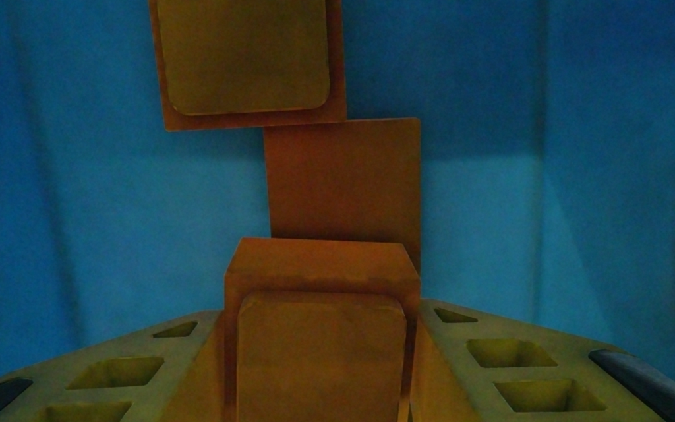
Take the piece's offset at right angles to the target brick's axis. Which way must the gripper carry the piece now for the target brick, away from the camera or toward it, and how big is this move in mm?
Toward the camera, 6.0 mm.

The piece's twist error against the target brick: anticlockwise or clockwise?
The twist error is clockwise.

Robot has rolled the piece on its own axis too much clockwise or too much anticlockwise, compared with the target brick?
clockwise

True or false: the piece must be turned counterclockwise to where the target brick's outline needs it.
True

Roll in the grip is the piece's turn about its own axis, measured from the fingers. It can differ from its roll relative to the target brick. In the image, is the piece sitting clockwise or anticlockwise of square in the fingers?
clockwise

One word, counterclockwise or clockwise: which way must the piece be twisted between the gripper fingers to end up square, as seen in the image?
counterclockwise

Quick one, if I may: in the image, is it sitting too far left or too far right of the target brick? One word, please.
left

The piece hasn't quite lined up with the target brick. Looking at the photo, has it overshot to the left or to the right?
It has overshot to the left.
